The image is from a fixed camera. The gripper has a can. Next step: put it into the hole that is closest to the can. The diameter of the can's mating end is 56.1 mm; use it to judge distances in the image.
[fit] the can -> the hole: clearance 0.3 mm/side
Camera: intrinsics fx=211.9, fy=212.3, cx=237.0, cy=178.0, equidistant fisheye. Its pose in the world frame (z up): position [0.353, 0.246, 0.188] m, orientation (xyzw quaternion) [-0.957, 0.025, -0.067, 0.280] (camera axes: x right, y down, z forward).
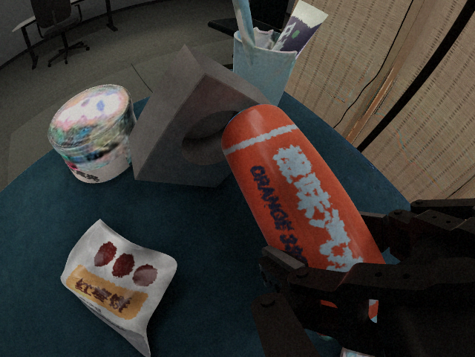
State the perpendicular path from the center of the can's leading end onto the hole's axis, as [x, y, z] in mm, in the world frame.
[-24.7, -8.8, -6.8]
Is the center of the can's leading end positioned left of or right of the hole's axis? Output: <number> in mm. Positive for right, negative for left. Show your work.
Leading end at [251, 129], hole at [217, 140]
Gap along the axis ≈ 3.0 mm
Pushed straight in, it lands at [250, 126]
Its miss has a component of 34.9 px right
Scale that way ≈ 1.31 px/mm
Offset = 34.9 / 1.31 = 26.6 mm
=> 26.6
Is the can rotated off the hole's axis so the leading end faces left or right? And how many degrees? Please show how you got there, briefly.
Leading end at [251, 129]
50 mm back along its center line: [285, 181]
If it were straight, that would be at [285, 181]
The difference has a component of 0.5 px left
At about 1.52 px/mm, that's 0.5 / 1.52 = 0.3 mm
Its back end leans asin(0.3 / 50) = 0° that way
=> 0°
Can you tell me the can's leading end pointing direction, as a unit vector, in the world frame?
[-0.32, 0.95, -0.01]
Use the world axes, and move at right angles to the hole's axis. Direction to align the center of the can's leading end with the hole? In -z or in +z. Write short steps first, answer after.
Move right ≈ -26.5 mm, along [0.84, 0.30, 0.45]
Move away from the camera ≈ -5.7 mm, along [0.42, 0.15, -0.89]
z: -26.5 × 0.45 + -5.7 × -0.89 = -6.9 mm
=> -z
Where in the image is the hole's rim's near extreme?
[201, 118]
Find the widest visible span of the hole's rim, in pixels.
75 px
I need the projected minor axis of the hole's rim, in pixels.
47 px
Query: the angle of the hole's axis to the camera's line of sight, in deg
51°
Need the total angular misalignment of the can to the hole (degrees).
1°
